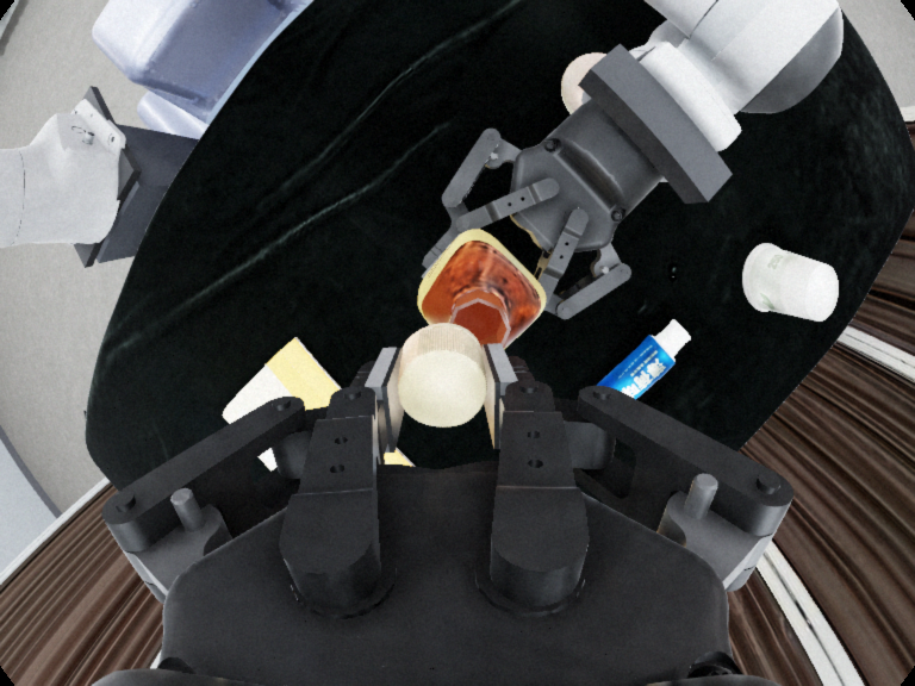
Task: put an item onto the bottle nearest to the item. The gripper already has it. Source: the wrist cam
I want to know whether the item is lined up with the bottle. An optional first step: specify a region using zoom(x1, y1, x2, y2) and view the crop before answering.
zoom(390, 230, 600, 440)
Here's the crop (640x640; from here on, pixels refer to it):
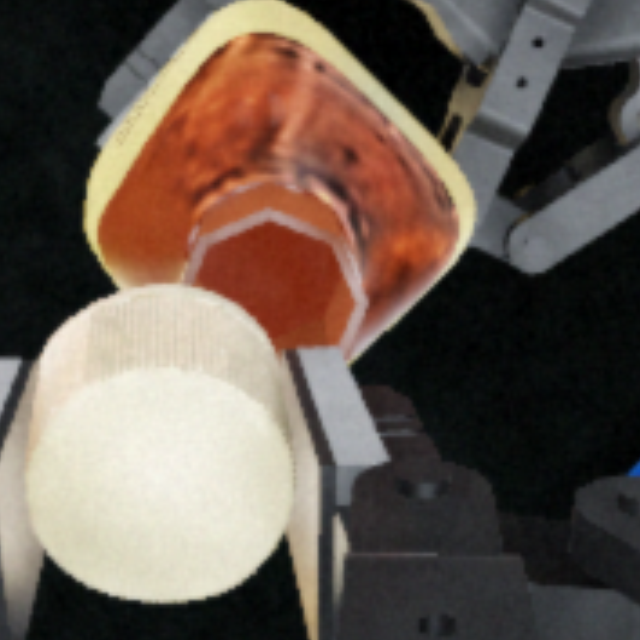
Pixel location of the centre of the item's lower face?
[159, 394]
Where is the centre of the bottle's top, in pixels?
[269, 304]
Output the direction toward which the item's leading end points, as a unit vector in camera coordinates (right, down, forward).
[-0.03, -0.38, 0.93]
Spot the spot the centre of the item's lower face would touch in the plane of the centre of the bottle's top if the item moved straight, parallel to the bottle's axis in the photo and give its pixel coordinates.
[161, 385]
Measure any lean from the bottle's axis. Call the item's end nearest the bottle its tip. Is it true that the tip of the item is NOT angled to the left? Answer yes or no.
no
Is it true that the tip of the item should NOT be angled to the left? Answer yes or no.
yes
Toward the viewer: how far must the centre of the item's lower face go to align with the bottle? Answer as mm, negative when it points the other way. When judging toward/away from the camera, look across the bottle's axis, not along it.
+13.0
